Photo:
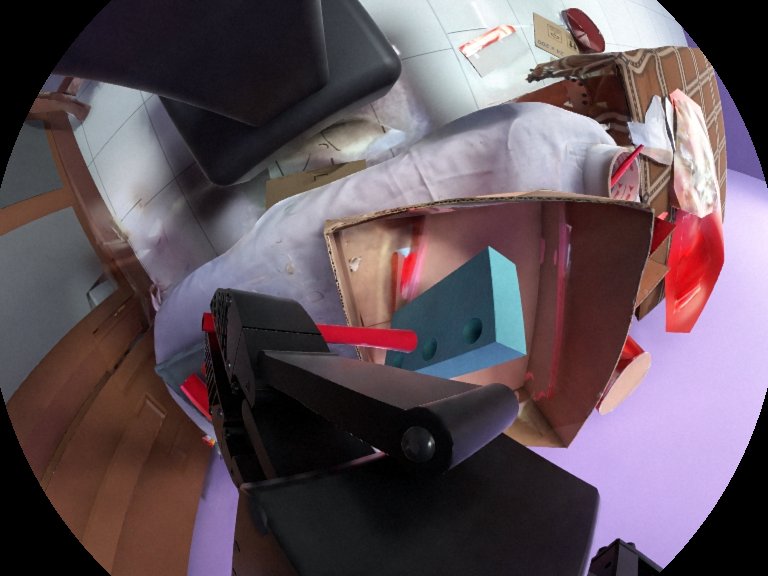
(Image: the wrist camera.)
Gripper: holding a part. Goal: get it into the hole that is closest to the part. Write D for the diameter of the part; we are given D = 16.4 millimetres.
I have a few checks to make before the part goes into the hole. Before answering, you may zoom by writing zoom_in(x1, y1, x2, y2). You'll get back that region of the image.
zoom_in(310, 290, 460, 440)
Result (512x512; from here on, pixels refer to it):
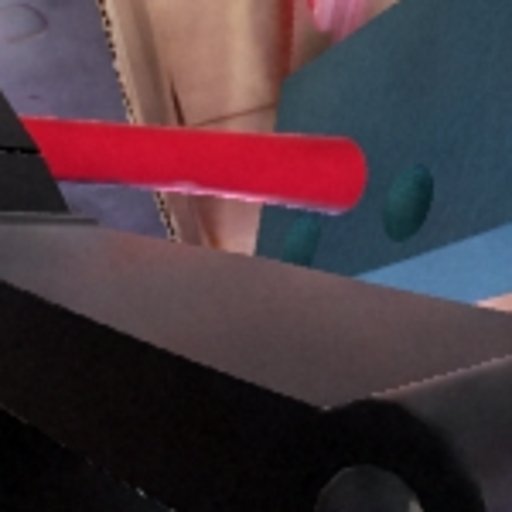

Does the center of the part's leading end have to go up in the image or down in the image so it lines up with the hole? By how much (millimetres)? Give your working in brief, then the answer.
Leading end at (338, 175), hole at (407, 202)
Gap along the axis ≈ 20.4 mm
Pushed straight in, it lands at (413, 202)
Its miss has a component of 2.0 px up in the image
Scale that way ≈ 4.46 px/mm
Offset = 2.0 / 4.46 = 0.4 mm
Final answer: down, 0.4 mm

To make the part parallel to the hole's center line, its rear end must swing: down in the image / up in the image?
up

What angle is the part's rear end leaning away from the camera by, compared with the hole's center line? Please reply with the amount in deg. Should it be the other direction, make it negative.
-18

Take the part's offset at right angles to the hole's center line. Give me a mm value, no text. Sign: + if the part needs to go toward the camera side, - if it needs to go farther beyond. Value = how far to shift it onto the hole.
-2.1

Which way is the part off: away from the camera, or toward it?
toward

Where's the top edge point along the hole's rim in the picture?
(421, 164)

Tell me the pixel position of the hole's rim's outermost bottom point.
(393, 241)

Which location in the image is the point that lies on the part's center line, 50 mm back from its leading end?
(140, 162)

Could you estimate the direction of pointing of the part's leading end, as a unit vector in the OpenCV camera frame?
[0.76, 0.17, 0.62]
